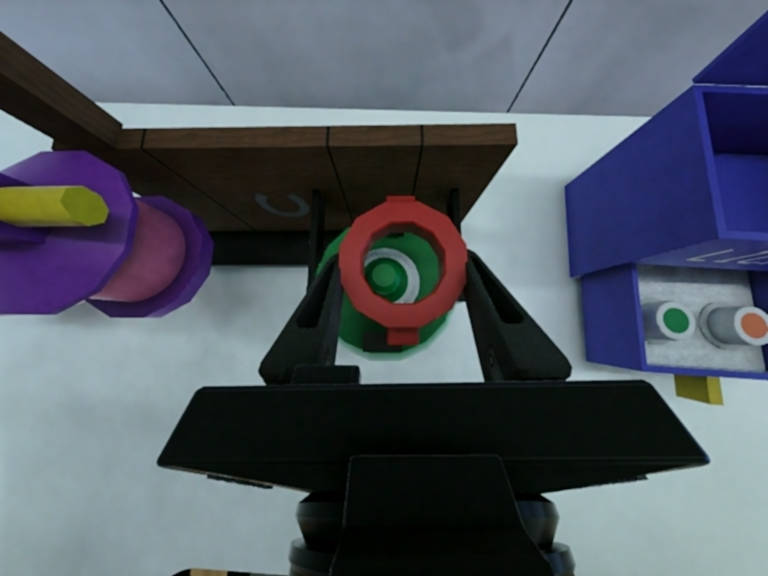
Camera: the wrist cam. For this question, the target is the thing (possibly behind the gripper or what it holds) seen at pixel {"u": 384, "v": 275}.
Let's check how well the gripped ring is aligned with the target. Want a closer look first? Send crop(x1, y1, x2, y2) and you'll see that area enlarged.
crop(280, 160, 500, 380)
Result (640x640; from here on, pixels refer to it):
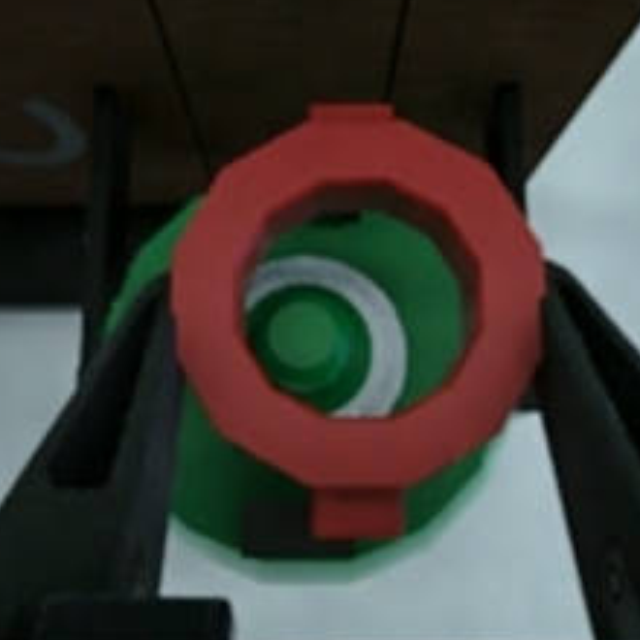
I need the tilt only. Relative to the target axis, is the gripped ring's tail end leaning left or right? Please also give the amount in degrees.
0°
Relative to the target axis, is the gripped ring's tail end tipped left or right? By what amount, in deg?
0°
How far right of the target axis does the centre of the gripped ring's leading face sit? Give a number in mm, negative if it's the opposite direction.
+9.5
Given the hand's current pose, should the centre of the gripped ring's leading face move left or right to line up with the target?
left
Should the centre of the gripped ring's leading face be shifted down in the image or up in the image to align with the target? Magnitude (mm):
0.7 mm down
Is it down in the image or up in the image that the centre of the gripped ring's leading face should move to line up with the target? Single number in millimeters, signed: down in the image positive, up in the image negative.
+0.7
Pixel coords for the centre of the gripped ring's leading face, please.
[352, 315]
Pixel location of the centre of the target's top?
[302, 334]
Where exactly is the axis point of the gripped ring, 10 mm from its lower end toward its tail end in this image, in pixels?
[356, 302]
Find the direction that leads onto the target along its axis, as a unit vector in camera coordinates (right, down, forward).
[0.02, 0.16, 0.99]
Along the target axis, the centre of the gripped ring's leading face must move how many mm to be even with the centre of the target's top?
Hard to tell when looking along the axis: roughly 5 to 20 mm. A side view would help.
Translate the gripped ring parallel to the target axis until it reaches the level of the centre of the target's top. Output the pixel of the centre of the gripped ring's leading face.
[349, 331]
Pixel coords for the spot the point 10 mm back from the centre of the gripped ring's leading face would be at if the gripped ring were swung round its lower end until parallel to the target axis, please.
[356, 301]
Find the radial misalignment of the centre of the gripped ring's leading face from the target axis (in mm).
9.5
